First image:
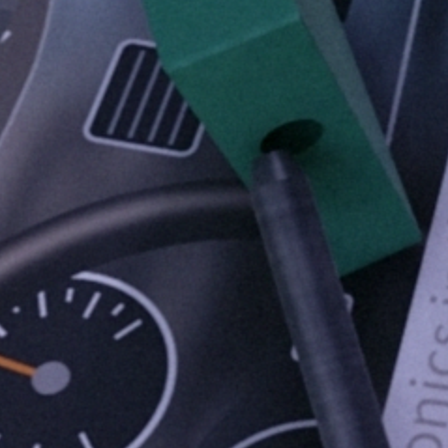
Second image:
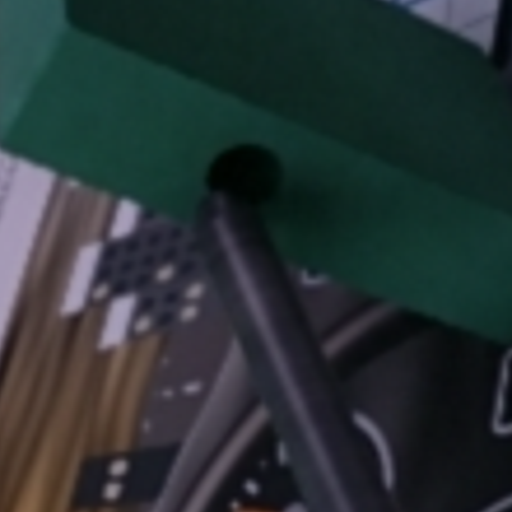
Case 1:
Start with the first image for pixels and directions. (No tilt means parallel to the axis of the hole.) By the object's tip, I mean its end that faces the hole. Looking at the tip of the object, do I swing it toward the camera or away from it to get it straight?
Away
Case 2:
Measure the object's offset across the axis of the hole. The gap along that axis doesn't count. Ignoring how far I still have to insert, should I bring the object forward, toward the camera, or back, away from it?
I should bring it back.
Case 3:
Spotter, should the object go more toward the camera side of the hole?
No
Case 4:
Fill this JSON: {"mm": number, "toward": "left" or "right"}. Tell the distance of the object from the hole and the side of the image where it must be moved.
{"mm": 2.6, "toward": "right"}
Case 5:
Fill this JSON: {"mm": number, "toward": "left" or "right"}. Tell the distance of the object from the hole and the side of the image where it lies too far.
{"mm": 2.6, "toward": "left"}
